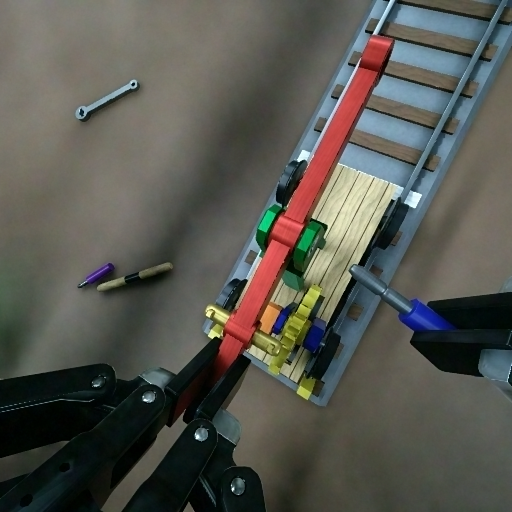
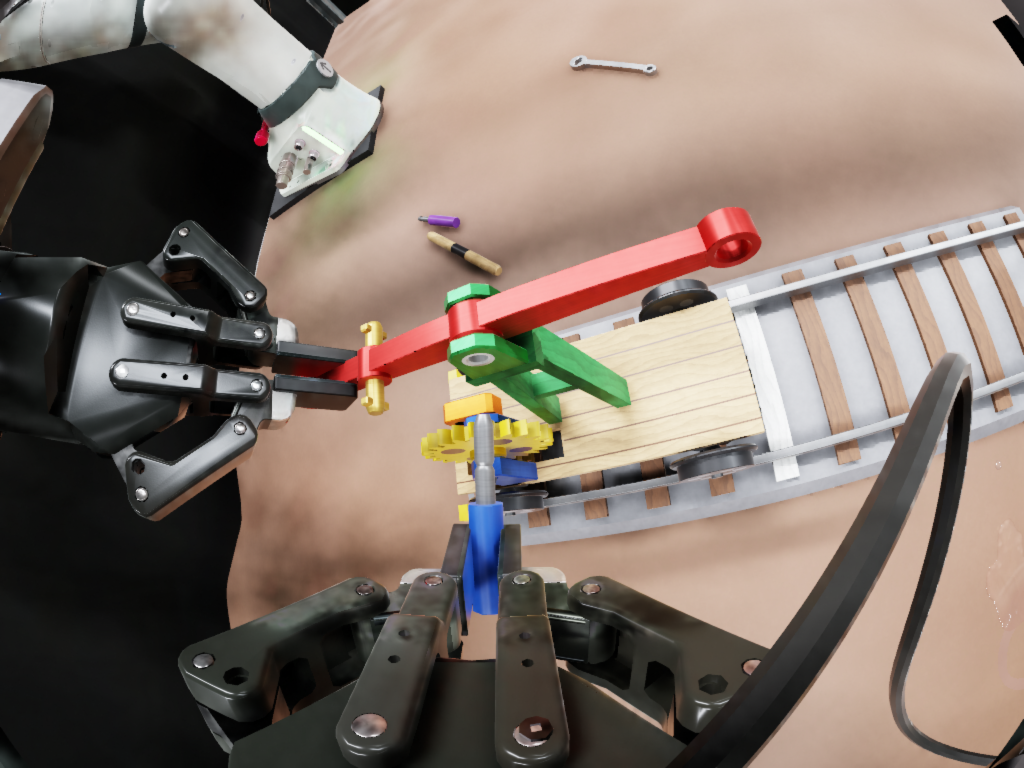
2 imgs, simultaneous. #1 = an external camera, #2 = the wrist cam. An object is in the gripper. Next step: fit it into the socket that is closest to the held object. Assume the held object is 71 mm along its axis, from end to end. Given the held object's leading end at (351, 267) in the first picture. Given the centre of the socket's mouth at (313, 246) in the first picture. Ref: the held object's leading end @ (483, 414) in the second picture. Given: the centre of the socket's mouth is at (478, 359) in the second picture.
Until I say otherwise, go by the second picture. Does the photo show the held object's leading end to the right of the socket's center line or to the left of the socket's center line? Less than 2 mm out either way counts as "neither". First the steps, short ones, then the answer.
Leading end at (483, 414), socket at (478, 359)
Gap along the axis ≈ 20.2 mm
Pushed straight in, it lands at (477, 361)
Its miss has a component of 0.4 px to the left
Scale that way ≈ 2.75 px/mm
Offset = 0.4 / 2.75 = 0.1 mm
Final answer: neither
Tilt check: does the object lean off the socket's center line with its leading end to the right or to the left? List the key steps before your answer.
Leading end at (483, 414)
50 mm back along its center line: (487, 554)
If it were straight, that would be at (498, 558)
The difference has a component of 11.0 px to the left
At about 2.92 px/mm, that's 11.0 / 2.92 = 3.8 mm
Its tail end leans asin(3.8 / 50) = 4° that way, so its leading end points to the right
Final answer: Right
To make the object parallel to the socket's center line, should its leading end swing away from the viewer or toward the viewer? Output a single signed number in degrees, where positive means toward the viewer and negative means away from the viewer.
-13
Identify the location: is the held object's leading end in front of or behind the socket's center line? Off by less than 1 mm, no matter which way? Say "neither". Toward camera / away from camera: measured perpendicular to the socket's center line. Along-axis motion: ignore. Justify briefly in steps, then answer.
The second picture: leading end at (483, 414), socket at (478, 359)
The first picture: leading end at (351, 267), socket at (313, 246)
Let g be the gap along the axis, d the offset away from the second picture's camera, and s the offset to the right in the second picture
s ≈ -0.1 mm
In the second picture it looks 19.3 mm out along the axis: 0.92 g + 0.39 d = 19.3
In the first picture it looks 1.2 mm across the axis (down is positive): 0.6 d - 0.8 s = 1.2
Solving: g = 20.2 mm, d = 1.9 mm
Final answer: Behind
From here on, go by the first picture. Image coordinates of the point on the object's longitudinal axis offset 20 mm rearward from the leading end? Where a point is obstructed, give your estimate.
(387, 293)
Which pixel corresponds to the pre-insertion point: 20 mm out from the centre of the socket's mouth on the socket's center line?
(352, 264)
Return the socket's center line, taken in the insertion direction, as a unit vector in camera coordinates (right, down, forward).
[-0.86, -0.44, 0.26]
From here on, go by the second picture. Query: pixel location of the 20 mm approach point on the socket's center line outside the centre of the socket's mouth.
(483, 412)
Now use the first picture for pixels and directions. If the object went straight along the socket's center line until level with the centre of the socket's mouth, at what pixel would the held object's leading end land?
(312, 248)
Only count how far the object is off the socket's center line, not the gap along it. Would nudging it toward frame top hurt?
No
